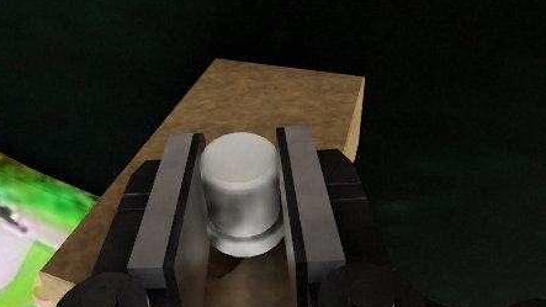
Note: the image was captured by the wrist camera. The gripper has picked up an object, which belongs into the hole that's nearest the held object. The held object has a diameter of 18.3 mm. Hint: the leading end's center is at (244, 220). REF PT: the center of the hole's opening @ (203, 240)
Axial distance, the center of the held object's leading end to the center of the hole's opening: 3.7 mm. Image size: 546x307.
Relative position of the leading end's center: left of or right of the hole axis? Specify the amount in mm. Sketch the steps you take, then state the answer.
Leading end at (244, 220), hole at (203, 240)
Gap along the axis ≈ 3.7 mm
Pushed straight in, it lands at (245, 231)
Its miss has a component of 43.6 px right
Scale that way ≈ 4.58 px/mm
Offset = 43.6 / 4.58 = 9.5 mm
Final answer: right, 9.5 mm
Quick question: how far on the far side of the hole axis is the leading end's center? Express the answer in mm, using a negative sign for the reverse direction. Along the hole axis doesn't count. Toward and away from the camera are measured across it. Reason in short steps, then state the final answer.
Leading end at (244, 220), hole at (203, 240)
Gap along the axis ≈ 3.7 mm
Pushed straight in, it lands at (245, 231)
Its miss has a component of 3.6 px away from the camera
Scale that way ≈ 3.72 px/mm
Offset = 3.6 / 3.72 = 1.0 mm
Final answer: 1.0
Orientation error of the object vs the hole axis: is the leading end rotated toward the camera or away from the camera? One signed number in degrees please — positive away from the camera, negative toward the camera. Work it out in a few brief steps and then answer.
If it were straight, the object would be seen about 41° from end-on
It's seen about 38° from end-on
Its back end leans 41 - 38 = 3° toward the camera, so its leading end points away from the camera
Final answer: 3
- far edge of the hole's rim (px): (200, 206)
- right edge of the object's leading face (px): (287, 214)
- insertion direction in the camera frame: [0.08, 0.85, 0.53]
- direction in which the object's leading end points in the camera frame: [0.09, 0.81, 0.58]
